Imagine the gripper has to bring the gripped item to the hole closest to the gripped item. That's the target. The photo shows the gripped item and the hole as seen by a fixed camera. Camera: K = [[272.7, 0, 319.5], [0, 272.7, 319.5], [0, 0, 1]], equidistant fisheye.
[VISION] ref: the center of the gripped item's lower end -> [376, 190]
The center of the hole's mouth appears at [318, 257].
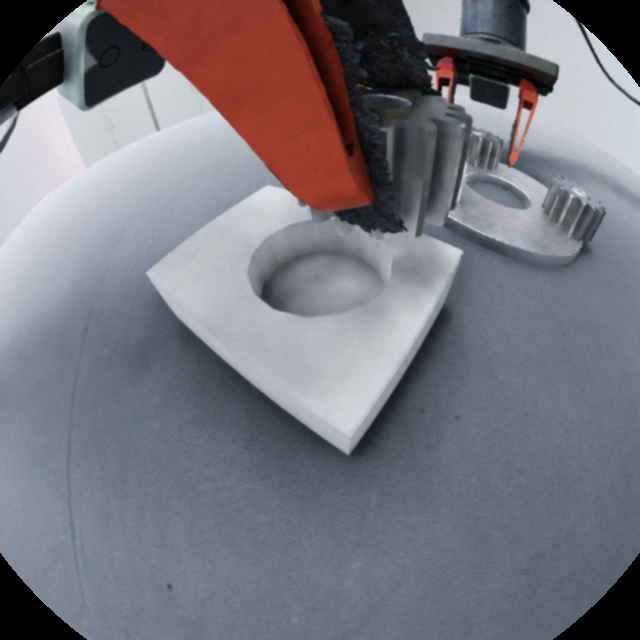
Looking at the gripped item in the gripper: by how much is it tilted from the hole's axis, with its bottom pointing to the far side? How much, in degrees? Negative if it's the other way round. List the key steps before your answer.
Bottom at [376, 190]
20 mm back along its center line: [376, 120]
If it were straight, that would be at [378, 119]
The difference has a component of 1.5 px to the near side
At about 1.01 px/mm, that's 1.5 / 1.01 = 1.5 mm
Its back end leans asin(1.5 / 20) = 4° that way, so its bottom points to the far side
=> 4

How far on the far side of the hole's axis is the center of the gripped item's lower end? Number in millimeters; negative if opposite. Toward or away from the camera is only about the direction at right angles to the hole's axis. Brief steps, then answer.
Bottom at [376, 190], hole at [318, 257]
Gap along the axis ≈ 19.1 mm
Pushed straight in, it lands at [373, 244]
Its miss has a component of 12.7 px to the far side
Scale that way ≈ 2.08 px/mm
Offset = 12.7 / 2.08 = 6.1 mm
=> 6.1

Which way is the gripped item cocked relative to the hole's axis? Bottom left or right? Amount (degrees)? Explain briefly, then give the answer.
Bottom at [376, 190]
20 mm back along its center line: [376, 120]
If it were straight, that would be at [378, 119]
The difference has a component of 2.8 px left
At about 4.31 px/mm, that's 2.8 / 4.31 = 0.6 mm
Its back end leans asin(0.6 / 20) = 2° that way, so its bottom points right
=> Right, 2 degrees

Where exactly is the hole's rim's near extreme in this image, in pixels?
[313, 317]

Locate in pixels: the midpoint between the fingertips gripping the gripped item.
[406, 164]

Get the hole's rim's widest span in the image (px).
144 px

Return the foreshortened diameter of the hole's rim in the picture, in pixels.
97 px

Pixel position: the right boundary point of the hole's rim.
[391, 257]

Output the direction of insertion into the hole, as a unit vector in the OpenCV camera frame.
[0.08, 0.58, 0.81]

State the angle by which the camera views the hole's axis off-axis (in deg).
49 degrees

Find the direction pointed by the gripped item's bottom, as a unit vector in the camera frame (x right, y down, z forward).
[0.12, 0.52, 0.85]

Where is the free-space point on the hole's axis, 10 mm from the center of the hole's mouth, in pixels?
[315, 230]

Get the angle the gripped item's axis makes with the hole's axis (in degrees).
5 degrees
